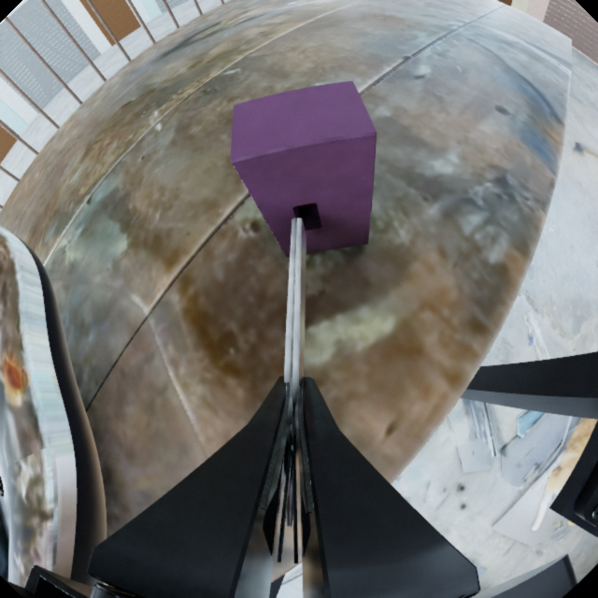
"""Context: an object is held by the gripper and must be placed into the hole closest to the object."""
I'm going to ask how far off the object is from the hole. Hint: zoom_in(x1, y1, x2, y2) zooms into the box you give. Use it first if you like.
zoom_in(190, 200, 400, 410)
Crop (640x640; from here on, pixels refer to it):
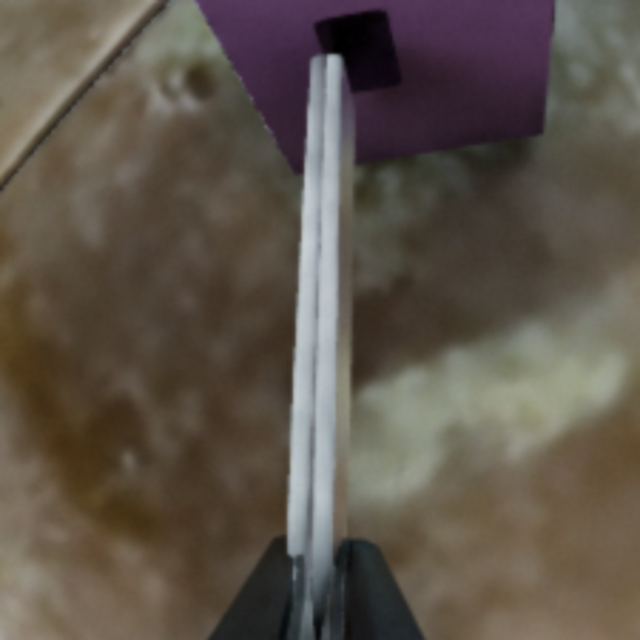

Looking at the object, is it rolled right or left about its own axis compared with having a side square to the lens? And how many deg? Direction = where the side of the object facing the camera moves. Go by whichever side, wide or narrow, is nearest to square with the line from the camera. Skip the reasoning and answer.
Left, 9°

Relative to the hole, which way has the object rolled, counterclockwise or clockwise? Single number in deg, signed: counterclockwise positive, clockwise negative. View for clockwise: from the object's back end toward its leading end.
-3

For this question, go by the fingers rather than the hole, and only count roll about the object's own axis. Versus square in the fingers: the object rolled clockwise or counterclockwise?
Counterclockwise

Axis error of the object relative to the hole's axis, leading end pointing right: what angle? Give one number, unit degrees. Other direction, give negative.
8

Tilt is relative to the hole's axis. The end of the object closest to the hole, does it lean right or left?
It leans right.
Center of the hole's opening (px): [360, 55]
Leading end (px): [334, 81]
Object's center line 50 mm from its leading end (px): [320, 465]
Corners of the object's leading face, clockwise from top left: [310, 52], [342, 51], [355, 106], [327, 107]
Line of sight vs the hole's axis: 58°
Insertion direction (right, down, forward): [-0.11, -0.96, 0.27]
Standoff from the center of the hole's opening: 3.7 mm
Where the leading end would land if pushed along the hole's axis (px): [331, 58]
